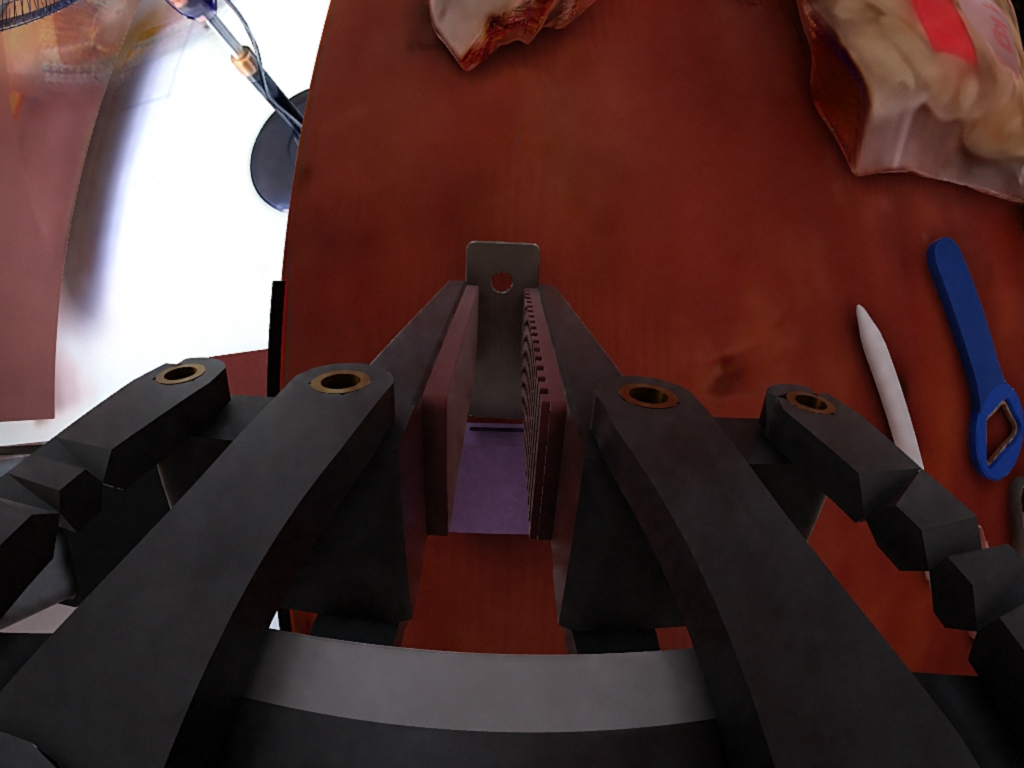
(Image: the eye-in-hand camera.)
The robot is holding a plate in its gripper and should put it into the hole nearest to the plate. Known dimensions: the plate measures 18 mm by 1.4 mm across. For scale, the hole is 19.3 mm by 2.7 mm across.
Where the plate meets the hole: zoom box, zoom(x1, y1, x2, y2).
zoom(340, 220, 640, 520)
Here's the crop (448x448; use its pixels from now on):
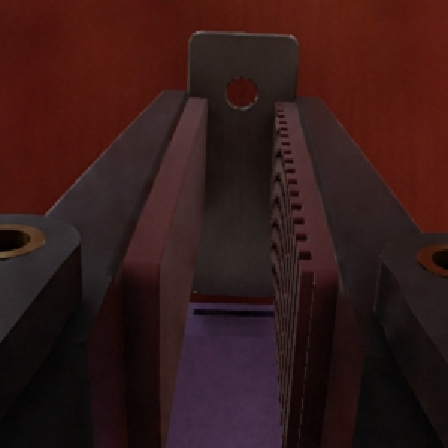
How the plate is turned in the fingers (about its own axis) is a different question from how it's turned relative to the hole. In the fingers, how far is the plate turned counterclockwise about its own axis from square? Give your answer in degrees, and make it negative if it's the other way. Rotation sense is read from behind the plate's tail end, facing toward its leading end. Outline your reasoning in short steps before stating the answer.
Across its leading end, its midline runs from (187, 292) to (280, 297)
Square in the fingers, that would run from (187, 292) to (280, 296)
So it's rolled about 1° clockwise
Final answer: -1
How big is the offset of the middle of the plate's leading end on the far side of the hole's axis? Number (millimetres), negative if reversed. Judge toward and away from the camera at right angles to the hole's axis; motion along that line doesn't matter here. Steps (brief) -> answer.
Leading end at (233, 294), hole at (244, 313)
Gap along the axis ≈ 3.8 mm
Pushed straight in, it lands at (233, 313)
Its miss has a component of 0.4 px towards the camera
Scale that way ≈ 2.19 px/mm
Offset = 0.4 / 2.19 = 0.2 mm
Final answer: -0.2
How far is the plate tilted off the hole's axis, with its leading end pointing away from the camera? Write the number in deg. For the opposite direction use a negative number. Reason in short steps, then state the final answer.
If it were straight, the plate would be seen about 67° from end-on
It's seen about 61° from end-on
Its tail end leans 67 - 61 = 6° towards the camera, so its leading end points away from the camera
Final answer: 6
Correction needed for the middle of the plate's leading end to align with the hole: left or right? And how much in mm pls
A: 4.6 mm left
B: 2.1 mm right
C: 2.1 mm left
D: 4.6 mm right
B
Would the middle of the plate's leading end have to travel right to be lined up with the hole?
Yes
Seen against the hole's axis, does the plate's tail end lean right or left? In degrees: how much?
Right, 1 deg
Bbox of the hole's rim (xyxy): [192, 308, 296, 317]
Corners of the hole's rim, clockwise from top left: (194, 308), (296, 311), (296, 317), (192, 314)
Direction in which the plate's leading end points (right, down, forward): [-0.05, 0.91, 0.42]
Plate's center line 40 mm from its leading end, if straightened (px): (238, 76)
